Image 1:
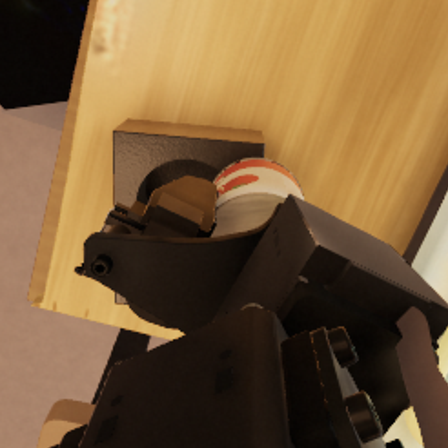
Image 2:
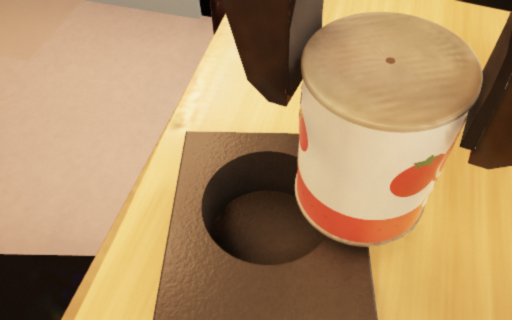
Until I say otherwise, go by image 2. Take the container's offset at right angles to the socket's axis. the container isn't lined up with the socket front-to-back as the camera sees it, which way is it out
back, away from the camera

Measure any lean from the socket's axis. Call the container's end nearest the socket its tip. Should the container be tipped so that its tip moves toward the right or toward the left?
Its tip should move toward the left.

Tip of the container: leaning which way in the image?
Right

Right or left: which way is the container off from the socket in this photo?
It's off to the right.
